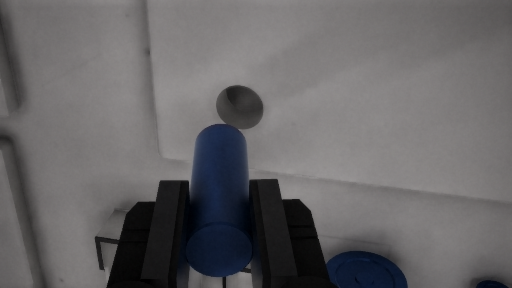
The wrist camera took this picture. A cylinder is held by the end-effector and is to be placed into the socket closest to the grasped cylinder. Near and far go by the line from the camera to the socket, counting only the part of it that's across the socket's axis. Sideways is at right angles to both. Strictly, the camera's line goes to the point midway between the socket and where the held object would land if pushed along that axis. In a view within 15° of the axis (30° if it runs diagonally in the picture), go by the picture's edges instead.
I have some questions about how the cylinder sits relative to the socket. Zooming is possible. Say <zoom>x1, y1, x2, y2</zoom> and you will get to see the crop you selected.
<zoom>50, 30, 300, 280</zoom>
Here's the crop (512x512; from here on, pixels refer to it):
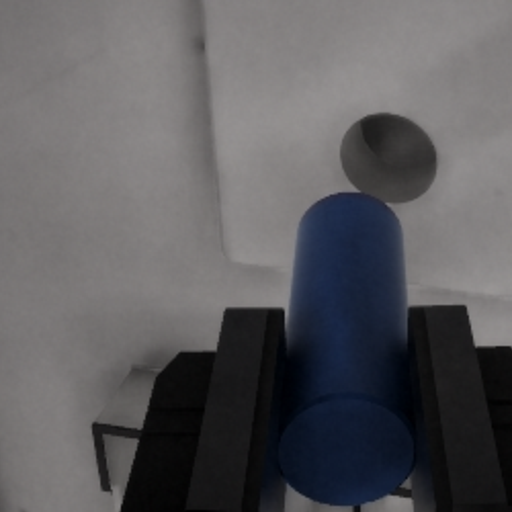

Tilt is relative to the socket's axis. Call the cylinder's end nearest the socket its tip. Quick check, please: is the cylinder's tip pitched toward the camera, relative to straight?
No

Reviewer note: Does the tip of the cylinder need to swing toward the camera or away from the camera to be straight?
The tip needs to swing 8° toward the camera.

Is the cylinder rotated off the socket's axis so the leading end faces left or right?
Left

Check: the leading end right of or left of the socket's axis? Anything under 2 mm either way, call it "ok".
ok
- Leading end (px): [349, 238]
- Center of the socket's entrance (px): [388, 159]
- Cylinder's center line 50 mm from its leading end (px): [351, 450]
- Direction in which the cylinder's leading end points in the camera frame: [-0.06, -0.47, 0.88]
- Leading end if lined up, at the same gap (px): [347, 236]
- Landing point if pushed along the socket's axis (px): [390, 161]
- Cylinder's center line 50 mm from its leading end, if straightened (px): [235, 453]
